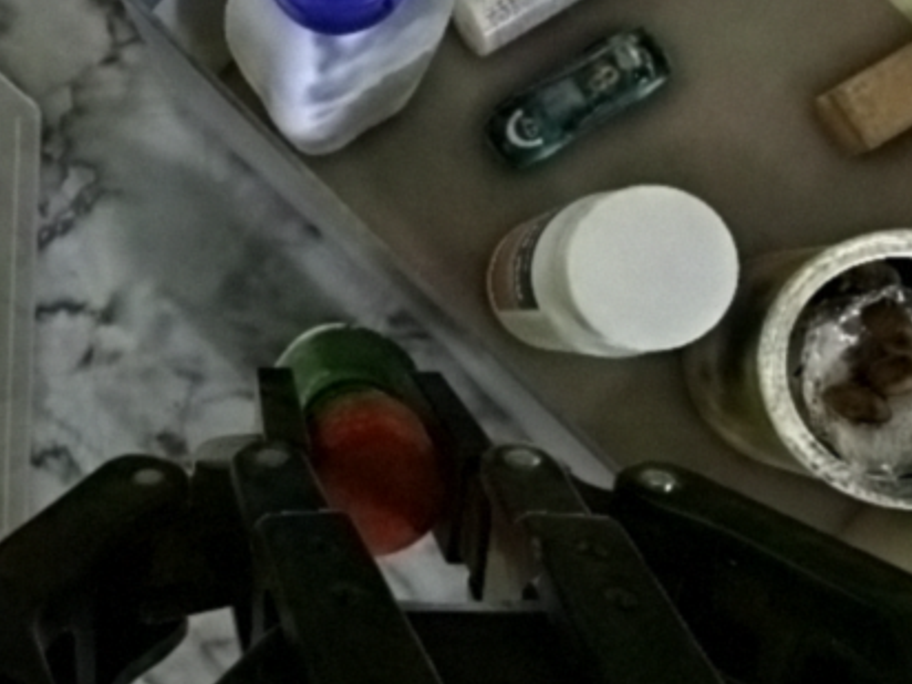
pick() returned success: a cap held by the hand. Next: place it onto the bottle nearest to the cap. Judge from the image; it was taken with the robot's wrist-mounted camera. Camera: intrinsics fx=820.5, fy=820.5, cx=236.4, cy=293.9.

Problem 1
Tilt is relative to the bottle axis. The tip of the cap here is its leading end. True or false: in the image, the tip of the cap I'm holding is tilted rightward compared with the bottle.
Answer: False
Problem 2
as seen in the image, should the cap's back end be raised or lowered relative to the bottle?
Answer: it should be raised.
